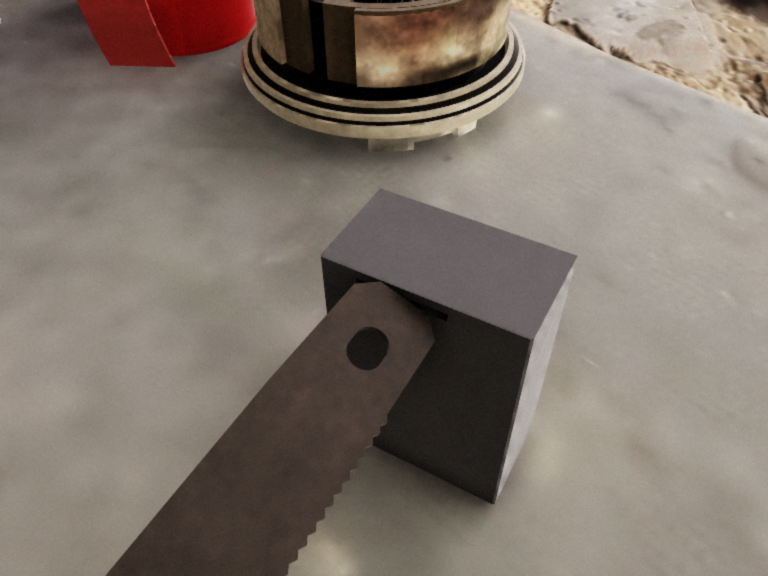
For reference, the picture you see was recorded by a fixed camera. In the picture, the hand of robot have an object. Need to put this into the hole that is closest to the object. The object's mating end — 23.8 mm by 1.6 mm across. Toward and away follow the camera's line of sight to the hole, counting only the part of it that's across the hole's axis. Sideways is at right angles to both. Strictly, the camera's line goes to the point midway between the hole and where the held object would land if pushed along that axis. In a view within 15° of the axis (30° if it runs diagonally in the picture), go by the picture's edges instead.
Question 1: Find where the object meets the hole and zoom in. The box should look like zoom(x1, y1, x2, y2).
zoom(120, 140, 550, 570)
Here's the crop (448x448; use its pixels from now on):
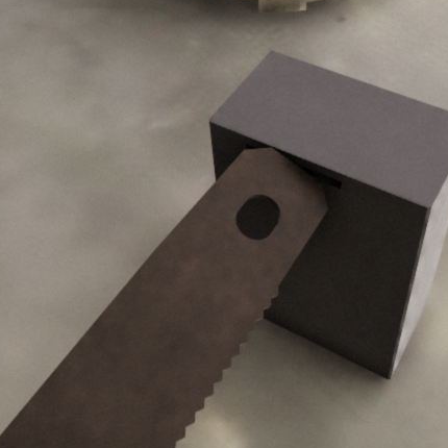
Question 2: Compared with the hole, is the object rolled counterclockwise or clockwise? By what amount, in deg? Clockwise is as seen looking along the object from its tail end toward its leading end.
Clockwise, 22 deg
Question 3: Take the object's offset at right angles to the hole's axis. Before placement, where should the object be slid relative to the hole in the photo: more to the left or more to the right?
It should be slid more to the left.
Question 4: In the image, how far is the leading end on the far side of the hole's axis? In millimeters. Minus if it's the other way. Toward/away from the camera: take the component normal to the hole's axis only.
-1
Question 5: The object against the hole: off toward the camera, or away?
toward the camera
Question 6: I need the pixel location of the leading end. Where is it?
[295, 167]
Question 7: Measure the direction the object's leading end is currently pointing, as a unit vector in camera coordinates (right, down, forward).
[0.49, -0.63, 0.60]
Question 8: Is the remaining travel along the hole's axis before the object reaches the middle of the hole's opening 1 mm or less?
Yes
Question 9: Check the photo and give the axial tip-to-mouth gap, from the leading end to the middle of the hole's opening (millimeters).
0 mm
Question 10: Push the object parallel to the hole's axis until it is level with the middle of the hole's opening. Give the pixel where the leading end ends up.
[296, 166]
